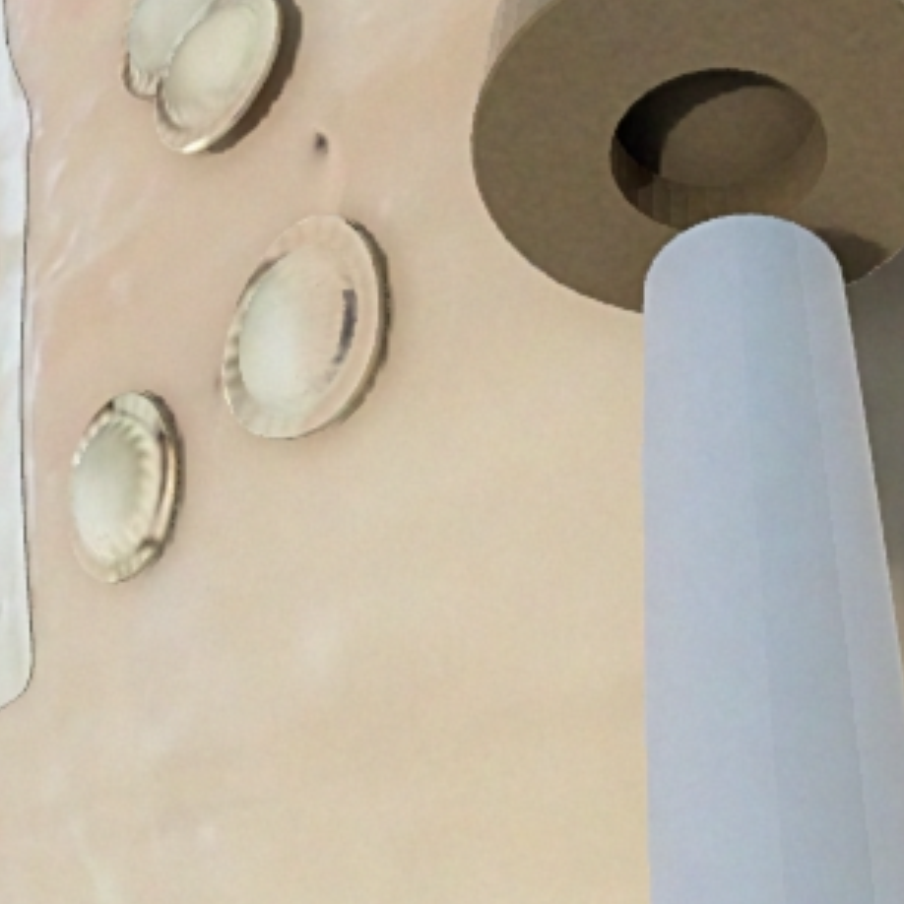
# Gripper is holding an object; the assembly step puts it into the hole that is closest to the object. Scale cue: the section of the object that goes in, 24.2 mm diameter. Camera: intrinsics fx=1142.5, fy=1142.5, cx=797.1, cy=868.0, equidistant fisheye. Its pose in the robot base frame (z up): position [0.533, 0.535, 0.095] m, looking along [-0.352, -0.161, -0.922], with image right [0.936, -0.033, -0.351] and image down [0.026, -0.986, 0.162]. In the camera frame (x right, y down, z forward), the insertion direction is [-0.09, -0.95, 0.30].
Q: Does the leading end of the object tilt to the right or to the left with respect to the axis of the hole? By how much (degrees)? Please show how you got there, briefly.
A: Leading end at [743, 289]
50 mm back along its center line: [769, 618]
If it were straight, that would be at [778, 634]
The difference has a component of 7.0 px to the left
At about 10.18 px/mm, that's 7.0 / 10.18 = 0.7 mm
Its back end leans asin(0.7 / 50) = 1° that way, so its leading end points to the right
=> 1 degree right
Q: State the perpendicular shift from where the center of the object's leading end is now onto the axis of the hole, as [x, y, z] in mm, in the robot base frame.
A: [-0.1, 1.8, 4.0]
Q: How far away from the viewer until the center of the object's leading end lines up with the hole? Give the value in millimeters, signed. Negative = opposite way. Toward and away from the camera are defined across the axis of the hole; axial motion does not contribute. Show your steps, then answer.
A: Leading end at [743, 289], hole at [718, 155]
Gap along the axis ≈ 23.6 mm
Pushed straight in, it lands at [732, 177]
Its miss has a component of 23.5 px away from the viewer
Scale that way ≈ 5.63 px/mm
Offset = 23.5 / 5.63 = 4.2 mm
=> -4.2
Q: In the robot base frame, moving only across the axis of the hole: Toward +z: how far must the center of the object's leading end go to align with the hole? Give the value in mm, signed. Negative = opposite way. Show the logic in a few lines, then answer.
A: Move to the right ≈ -1.5 mm, along [0.93, 0.06, -0.37]
Move away from the viewer ≈ -4.2 mm, along [-0.30, -0.45, -0.84]
z: -1.5 × -0.37 + -4.2 × -0.84 = 4.1 mm
=> +4.1
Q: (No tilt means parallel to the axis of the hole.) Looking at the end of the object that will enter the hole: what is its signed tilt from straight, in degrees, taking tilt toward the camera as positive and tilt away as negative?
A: -4°
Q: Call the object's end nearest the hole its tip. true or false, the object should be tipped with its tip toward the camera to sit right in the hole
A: true
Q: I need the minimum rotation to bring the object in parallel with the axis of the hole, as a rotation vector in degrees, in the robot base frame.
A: [4, 1, -1]
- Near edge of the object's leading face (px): [736, 212]
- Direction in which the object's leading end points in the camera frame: [-0.08, -0.93, 0.36]
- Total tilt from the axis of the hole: 4 degrees
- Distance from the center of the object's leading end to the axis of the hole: 4.4 mm
